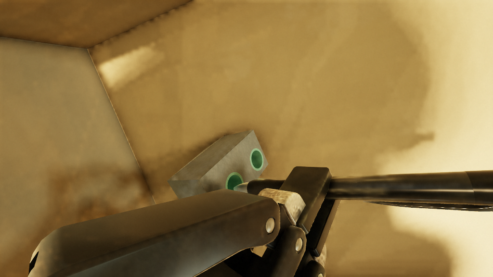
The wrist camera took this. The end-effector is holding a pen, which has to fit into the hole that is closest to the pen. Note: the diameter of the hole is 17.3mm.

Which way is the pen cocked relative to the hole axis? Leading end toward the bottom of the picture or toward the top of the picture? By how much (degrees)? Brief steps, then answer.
Leading end at (234, 188)
50 mm back along its center line: (295, 188)
If it were straight, that would be at (295, 189)
The difference has a component of 1.2 px toward the top of the picture
At about 1.74 px/mm, that's 1.2 / 1.74 = 0.7 mm
Its rear end leans asin(0.7 / 50) = 1° that way, so its leading end points toward the bottom of the picture
=> 1 degree down
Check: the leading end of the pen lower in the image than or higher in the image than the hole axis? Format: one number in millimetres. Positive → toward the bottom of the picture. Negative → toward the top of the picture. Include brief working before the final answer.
Leading end at (234, 188), hole at (235, 185)
Gap along the axis ≈ 5.8 mm
Pushed straight in, it lands at (228, 188)
Its miss has a component of 3.1 px toward the bottom of the picture
Scale that way ≈ 1.3 px/mm
Offset = 3.1 / 1.3 = 2.4 mm
=> 2.4
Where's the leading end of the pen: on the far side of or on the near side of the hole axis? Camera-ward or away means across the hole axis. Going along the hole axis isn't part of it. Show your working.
Leading end at (234, 188), hole at (235, 185)
Gap along the axis ≈ 5.8 mm
Pushed straight in, it lands at (228, 188)
Its miss has a component of 6.2 px to the near side
Scale that way ≈ 0.88 px/mm
Offset = 6.2 / 0.88 = 7.0 mm
=> Near side
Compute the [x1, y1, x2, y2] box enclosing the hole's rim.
[227, 174, 242, 196]
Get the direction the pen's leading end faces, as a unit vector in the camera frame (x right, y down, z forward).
[-0.77, 0.17, 0.62]
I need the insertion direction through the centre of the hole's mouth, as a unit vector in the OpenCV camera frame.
[-0.77, 0.15, 0.62]
